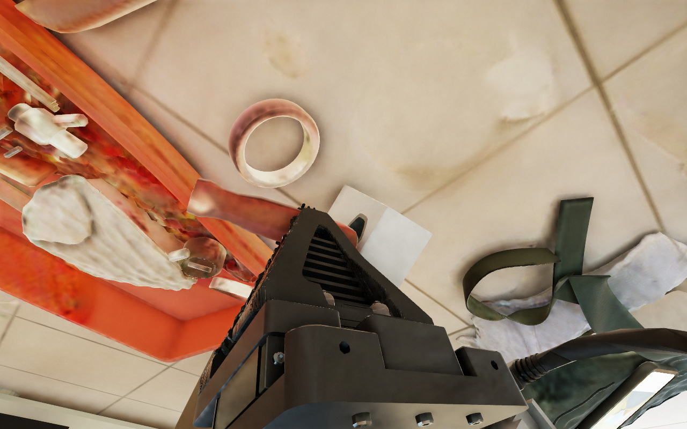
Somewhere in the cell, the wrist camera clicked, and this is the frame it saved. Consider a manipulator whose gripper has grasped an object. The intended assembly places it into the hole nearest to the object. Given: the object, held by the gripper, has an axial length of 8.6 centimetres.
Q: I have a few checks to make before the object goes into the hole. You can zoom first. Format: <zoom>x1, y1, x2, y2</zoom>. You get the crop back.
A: <zoom>220, 130, 420, 330</zoom>
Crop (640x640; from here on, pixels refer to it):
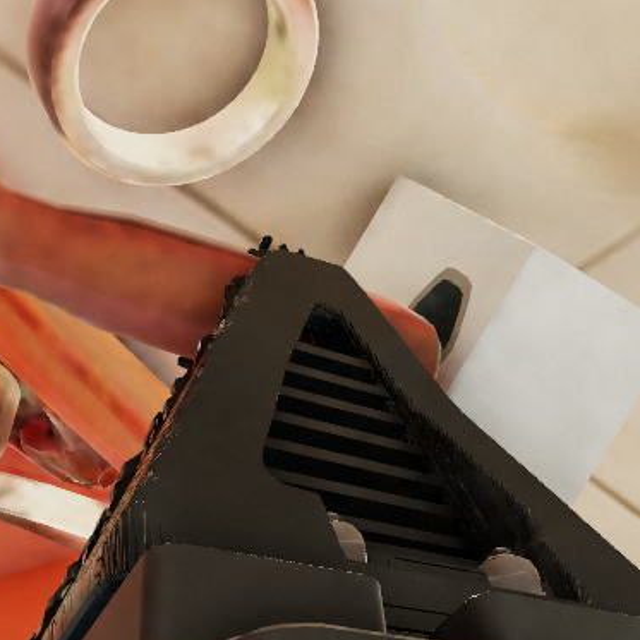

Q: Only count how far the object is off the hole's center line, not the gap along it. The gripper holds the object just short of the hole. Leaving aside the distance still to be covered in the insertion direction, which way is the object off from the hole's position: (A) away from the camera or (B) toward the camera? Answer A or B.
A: B

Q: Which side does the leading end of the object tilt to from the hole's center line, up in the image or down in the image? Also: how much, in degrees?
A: Up, 9°

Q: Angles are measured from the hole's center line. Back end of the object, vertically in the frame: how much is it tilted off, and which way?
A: 9°, down
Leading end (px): [428, 368]
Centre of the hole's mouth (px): [427, 328]
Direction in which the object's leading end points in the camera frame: [0.87, 0.31, 0.39]
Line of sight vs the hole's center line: 65°
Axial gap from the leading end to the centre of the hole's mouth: 1.3 mm
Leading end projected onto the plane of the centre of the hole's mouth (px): [434, 371]
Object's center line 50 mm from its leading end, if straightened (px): [173, 233]
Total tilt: 9°
